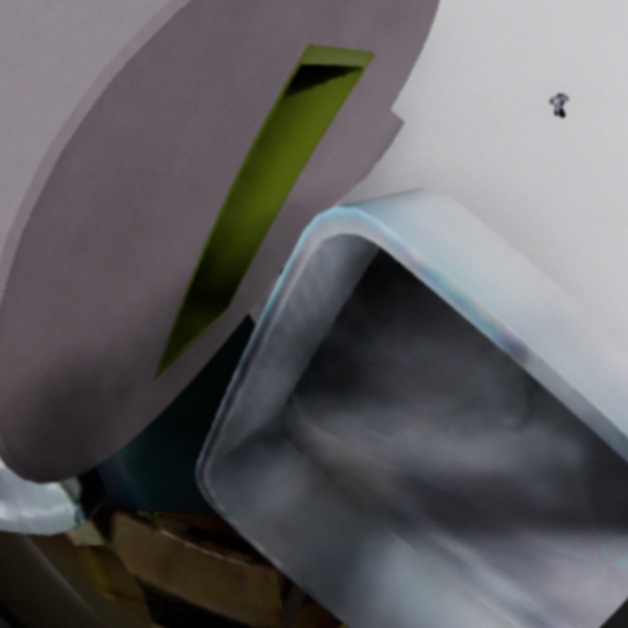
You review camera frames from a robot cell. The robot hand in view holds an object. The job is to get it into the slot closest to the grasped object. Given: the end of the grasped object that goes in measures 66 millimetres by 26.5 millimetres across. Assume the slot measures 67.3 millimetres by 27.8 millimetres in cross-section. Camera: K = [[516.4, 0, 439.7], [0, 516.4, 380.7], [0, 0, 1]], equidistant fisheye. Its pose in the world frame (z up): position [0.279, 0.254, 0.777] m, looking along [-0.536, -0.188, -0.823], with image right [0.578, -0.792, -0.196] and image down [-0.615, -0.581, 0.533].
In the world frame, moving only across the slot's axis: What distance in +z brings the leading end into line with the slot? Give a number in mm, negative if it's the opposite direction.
-17.3
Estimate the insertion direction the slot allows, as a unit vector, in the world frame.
[0.00, 1.00, 0.00]
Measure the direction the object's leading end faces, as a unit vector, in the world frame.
[-0.04, 0.98, -0.20]
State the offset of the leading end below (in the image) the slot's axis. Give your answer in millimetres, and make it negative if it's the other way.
13.8
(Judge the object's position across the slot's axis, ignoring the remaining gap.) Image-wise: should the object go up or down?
Up
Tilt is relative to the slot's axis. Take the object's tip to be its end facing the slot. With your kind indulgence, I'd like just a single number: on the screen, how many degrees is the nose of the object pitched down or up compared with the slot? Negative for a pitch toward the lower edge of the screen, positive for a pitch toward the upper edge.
+4.6°
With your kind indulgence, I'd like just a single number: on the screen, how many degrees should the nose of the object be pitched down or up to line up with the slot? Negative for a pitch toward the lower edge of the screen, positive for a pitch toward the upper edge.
-4.6°
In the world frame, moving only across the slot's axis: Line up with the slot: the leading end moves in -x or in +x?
+x
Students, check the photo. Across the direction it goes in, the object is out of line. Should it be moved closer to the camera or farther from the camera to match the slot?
Farther
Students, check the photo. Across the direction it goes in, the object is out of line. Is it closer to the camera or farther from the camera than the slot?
Closer
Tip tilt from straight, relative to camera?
10.6° away from the camera.
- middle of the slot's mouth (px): [250, 218]
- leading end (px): [285, 341]
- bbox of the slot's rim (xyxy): [160, 64, 365, 367]
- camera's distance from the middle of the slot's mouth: 10.2 cm
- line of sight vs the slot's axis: 73.1°
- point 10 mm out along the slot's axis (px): [290, 247]
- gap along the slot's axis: 21.1 mm
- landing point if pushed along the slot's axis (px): [189, 269]
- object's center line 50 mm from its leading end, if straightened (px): [516, 503]
